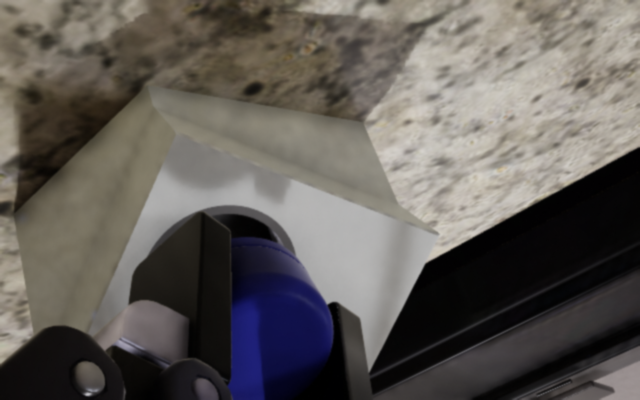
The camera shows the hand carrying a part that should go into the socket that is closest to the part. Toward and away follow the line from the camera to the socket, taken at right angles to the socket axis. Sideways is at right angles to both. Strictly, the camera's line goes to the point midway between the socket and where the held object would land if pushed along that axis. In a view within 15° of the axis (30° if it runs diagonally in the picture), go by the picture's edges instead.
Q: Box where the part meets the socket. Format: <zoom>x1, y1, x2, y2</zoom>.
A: <zoom>80, 130, 350, 400</zoom>
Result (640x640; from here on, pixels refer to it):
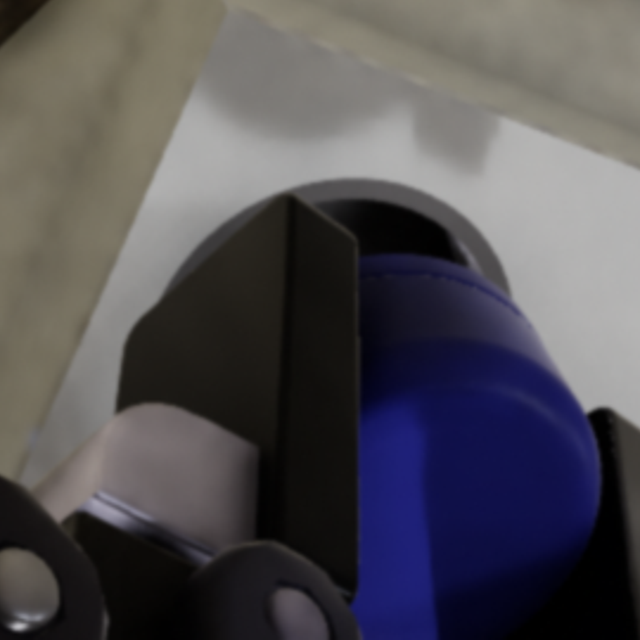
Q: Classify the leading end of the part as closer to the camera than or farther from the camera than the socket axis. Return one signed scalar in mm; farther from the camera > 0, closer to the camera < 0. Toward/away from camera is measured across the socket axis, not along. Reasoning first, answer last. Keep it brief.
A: Leading end at (375, 412), socket at (335, 358)
Gap along the axis ≈ 14.9 mm
Pushed straight in, it lands at (328, 340)
Its miss has a component of 18.7 px closer to the camera
Scale that way ≈ 9.21 px/mm
Offset = 18.7 / 9.21 = 2.0 mm
Final answer: -2.0
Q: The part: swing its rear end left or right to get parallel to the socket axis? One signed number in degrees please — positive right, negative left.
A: 5
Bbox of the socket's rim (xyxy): [164, 199, 495, 509]
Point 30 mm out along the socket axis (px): (439, 518)
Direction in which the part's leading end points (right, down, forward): [-0.32, -0.39, 0.87]
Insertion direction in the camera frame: [-0.39, -0.33, 0.86]
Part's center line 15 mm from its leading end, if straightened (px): (431, 497)
